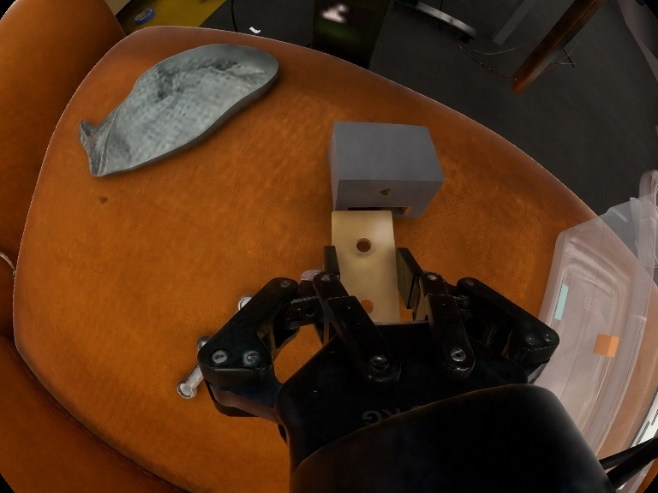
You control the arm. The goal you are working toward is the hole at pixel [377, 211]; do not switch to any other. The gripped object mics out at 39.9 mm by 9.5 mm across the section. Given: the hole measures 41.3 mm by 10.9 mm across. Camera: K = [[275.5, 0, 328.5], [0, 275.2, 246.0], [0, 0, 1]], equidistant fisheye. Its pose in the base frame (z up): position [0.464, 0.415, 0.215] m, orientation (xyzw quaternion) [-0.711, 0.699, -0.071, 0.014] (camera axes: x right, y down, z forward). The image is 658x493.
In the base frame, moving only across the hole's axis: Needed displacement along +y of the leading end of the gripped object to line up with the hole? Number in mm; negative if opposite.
-11

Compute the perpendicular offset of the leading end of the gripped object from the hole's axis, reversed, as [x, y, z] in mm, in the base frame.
[0.7, -11.0, 0.6]

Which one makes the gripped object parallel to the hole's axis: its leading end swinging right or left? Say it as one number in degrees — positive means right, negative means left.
-3

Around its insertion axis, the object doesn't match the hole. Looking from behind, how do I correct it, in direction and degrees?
Clockwise by 5°

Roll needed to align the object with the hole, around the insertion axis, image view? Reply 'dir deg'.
cw 5

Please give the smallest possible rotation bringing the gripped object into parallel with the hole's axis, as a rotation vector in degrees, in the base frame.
[1, 1, 3]

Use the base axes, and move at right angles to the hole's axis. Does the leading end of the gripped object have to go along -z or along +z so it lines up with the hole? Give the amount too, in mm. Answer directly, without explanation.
+z, 1 mm

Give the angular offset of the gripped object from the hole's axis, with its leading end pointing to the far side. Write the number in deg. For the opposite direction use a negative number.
-1

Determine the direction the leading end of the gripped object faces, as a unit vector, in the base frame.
[0.97, -0.01, -0.23]

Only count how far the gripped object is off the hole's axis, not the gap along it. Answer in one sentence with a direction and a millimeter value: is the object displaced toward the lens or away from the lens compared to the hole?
It is displaced 2 mm toward the lens.

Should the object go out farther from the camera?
Yes

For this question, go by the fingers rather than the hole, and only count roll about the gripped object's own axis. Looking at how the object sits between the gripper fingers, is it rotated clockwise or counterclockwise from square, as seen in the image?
Counterclockwise

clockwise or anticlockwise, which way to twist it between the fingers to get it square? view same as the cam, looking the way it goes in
clockwise
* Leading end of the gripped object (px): (361, 213)
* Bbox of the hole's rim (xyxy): [346, 207, 407, 215]
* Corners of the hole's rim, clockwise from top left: (348, 207), (407, 207), (403, 214), (346, 215)
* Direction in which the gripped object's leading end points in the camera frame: [0.00, -0.94, 0.35]
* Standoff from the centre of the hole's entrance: 2 mm
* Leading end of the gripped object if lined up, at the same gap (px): (377, 213)
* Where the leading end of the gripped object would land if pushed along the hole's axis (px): (361, 211)
